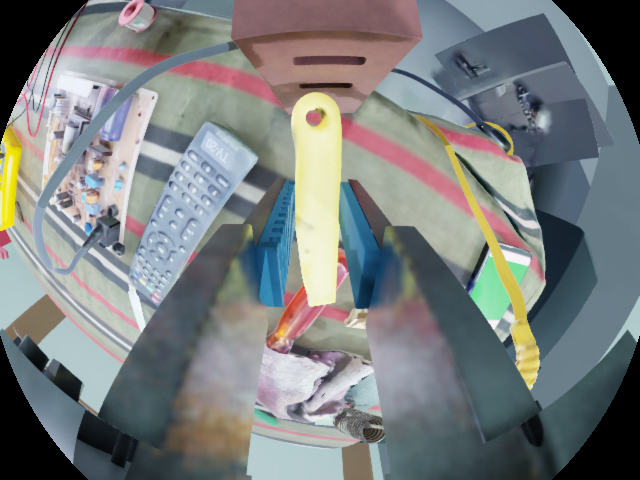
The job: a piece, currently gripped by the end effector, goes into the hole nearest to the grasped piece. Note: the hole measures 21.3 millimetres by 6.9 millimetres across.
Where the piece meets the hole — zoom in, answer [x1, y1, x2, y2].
[170, 30, 390, 250]
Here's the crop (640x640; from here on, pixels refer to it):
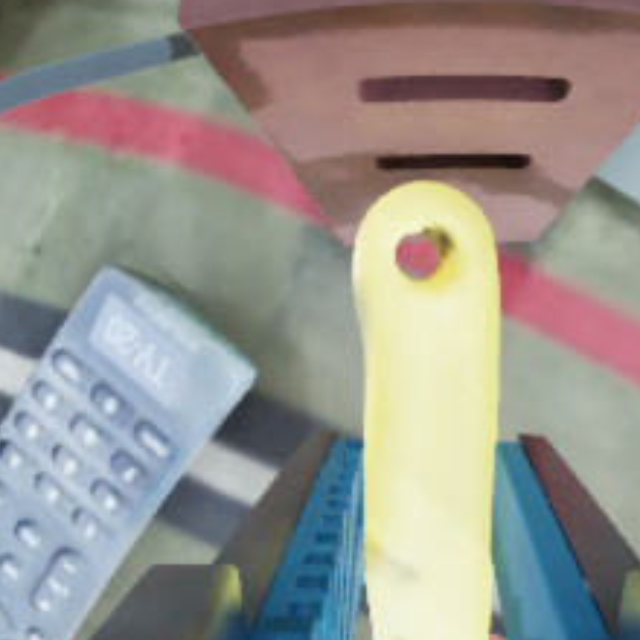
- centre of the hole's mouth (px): (454, 161)
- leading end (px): (426, 183)
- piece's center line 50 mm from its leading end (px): (433, 562)
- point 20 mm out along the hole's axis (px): (458, 297)
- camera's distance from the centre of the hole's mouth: 9.8 cm
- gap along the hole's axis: 5.5 mm
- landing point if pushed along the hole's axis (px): (425, 144)
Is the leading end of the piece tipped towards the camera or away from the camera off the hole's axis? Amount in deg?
towards, 1°
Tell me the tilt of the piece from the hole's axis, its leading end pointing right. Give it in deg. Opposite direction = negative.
1
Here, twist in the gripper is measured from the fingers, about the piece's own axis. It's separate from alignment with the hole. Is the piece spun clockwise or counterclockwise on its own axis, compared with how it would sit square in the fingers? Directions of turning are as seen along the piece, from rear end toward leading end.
clockwise
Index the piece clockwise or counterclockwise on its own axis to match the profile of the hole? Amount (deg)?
counterclockwise, 22°
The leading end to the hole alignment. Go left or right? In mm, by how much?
right, 3.6 mm
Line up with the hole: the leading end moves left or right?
right
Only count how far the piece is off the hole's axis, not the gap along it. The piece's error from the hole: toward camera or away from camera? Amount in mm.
Toward camera, 8.1 mm.
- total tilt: 1°
